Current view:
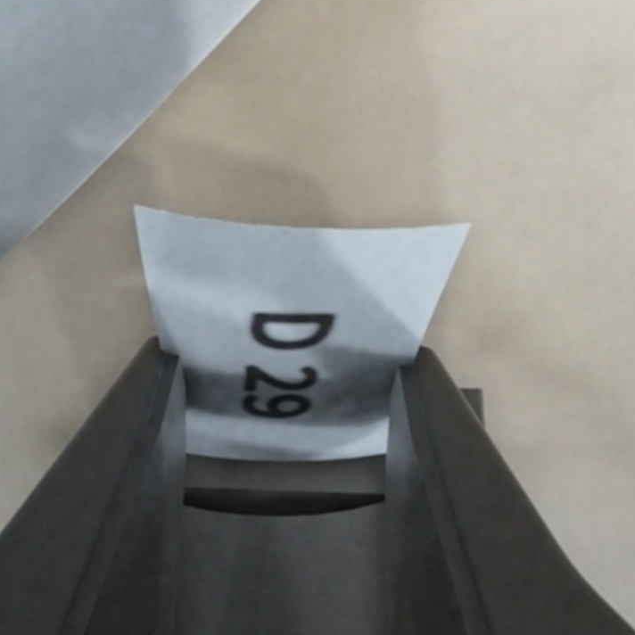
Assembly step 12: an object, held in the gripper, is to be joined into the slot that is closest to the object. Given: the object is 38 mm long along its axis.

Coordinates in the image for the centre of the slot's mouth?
(276, 503)

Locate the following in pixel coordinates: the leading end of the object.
(281, 457)

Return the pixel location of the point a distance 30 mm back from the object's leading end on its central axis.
(300, 289)

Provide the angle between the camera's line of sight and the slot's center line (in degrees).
19°

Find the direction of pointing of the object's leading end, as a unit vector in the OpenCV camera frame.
[0.01, 0.47, 0.88]

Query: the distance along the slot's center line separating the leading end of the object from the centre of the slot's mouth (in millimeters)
1.7 mm

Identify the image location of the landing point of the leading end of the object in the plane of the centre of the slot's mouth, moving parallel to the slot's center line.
(282, 464)

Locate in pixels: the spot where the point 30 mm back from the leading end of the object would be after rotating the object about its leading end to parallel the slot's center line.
(264, 283)

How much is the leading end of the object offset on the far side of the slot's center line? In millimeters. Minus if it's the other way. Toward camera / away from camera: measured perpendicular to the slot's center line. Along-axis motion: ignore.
+3.5

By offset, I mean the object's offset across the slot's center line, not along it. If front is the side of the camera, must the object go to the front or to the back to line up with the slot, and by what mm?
To the front, 3.5 mm.

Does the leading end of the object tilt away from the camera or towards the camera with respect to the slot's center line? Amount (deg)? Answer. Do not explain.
Away, 1°

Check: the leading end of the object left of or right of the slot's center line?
Right

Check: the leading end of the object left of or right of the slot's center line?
Right
